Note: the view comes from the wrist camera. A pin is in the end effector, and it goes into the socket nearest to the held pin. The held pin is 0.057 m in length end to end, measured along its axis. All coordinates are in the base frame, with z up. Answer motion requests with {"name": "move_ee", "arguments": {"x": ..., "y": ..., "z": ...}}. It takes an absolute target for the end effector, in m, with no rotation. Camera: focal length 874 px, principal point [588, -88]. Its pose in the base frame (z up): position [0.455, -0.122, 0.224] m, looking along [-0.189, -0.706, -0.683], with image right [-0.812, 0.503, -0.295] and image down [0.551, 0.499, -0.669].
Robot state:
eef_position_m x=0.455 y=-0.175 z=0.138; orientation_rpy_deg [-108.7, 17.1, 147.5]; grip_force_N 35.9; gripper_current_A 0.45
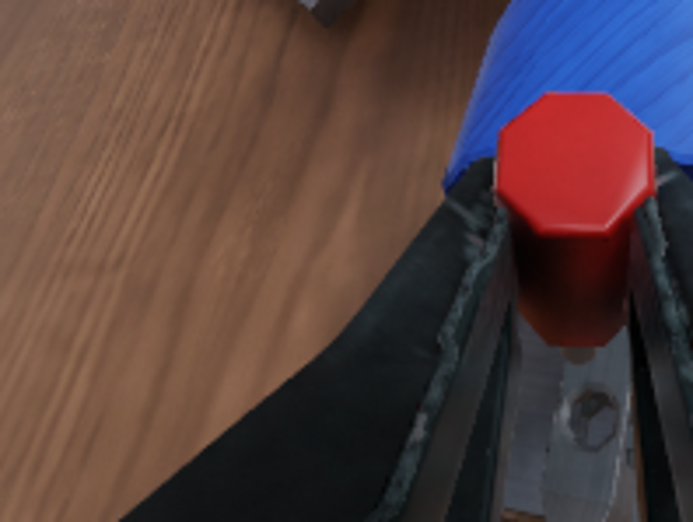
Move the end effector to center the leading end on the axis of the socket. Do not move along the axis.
{"name": "move_ee", "arguments": {"x": 0.459, "y": -0.172, "z": 0.138}}
